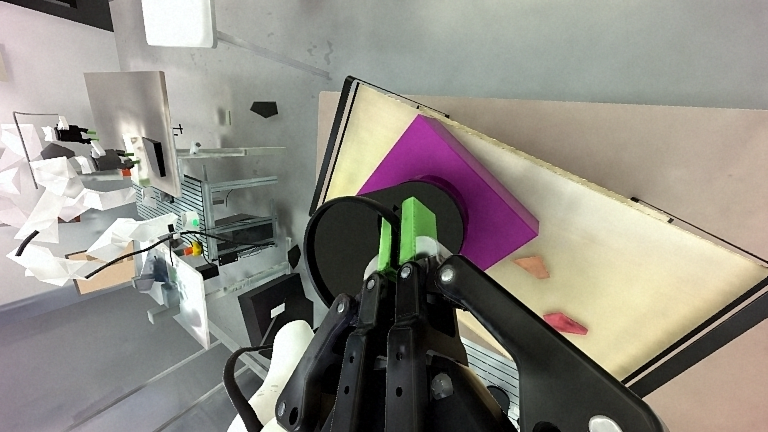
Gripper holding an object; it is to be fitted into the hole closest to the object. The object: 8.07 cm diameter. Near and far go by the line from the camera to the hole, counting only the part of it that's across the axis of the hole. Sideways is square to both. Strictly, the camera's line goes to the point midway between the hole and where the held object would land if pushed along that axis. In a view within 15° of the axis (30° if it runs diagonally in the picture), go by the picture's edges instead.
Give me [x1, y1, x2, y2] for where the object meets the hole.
[290, 110, 510, 330]
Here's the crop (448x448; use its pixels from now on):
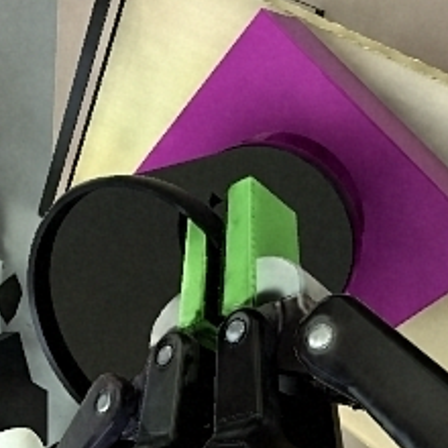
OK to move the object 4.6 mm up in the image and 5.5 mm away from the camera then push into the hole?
Yes. It's already straight, so go ahead.
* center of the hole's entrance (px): (277, 216)
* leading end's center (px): (266, 234)
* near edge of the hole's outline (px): (351, 175)
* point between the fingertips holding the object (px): (245, 213)
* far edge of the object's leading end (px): (200, 271)
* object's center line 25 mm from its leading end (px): (241, 249)
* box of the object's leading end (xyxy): [186, 140, 362, 323]
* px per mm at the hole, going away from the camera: 1.9
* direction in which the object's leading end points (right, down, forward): [0.51, -0.21, 0.83]
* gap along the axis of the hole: 29.8 mm
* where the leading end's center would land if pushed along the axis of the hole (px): (291, 219)
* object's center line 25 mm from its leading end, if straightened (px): (241, 249)
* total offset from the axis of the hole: 7.1 mm
